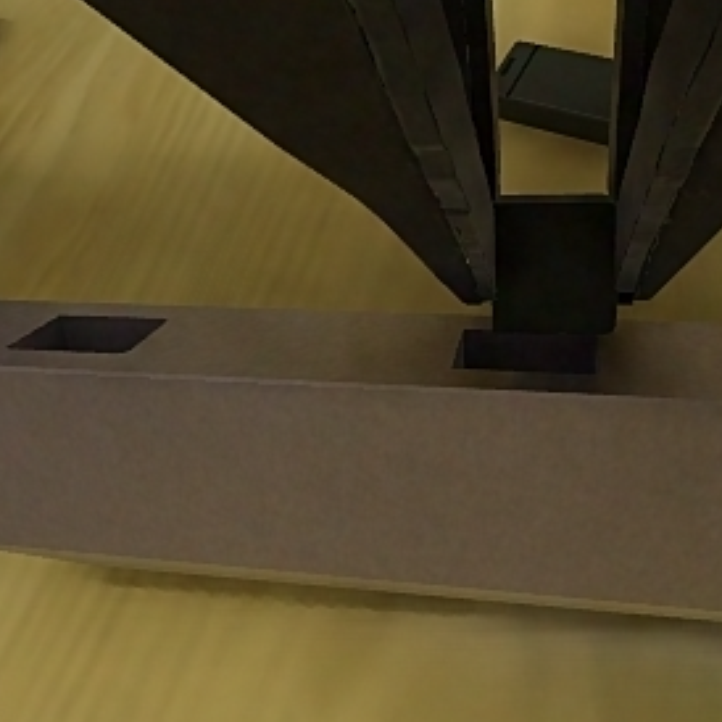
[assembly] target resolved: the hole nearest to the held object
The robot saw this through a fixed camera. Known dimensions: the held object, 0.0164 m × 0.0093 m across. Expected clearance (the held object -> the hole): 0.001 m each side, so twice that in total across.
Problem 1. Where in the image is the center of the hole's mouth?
(527, 350)

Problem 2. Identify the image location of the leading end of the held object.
(553, 324)

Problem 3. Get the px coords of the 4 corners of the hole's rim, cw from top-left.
(463, 328), (596, 333), (601, 375), (451, 368)

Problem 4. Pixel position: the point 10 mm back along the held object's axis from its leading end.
(553, 254)

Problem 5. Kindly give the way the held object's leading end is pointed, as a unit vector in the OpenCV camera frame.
[0.04, 0.97, 0.25]

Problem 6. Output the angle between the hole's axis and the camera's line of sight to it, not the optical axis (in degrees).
62.5

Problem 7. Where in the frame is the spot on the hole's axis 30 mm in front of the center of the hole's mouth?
(529, 116)

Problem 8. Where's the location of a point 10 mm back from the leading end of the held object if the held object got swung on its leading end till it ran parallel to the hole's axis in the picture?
(554, 256)

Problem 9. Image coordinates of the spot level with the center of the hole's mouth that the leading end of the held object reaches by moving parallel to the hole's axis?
(553, 329)

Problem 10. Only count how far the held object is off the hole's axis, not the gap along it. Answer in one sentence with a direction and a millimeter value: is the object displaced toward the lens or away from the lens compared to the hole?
It is displaced 6.5 mm away from the lens.

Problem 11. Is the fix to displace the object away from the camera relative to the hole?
No

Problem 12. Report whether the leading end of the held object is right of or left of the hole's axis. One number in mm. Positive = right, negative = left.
3.4

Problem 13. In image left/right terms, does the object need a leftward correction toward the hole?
Yes

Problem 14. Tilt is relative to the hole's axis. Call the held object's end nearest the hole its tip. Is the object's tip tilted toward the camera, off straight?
Yes.

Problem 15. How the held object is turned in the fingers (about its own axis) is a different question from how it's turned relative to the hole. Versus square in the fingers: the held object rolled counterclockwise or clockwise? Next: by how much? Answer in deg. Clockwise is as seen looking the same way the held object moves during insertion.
0.1 degrees counterclockwise

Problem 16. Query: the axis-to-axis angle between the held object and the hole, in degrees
6.1
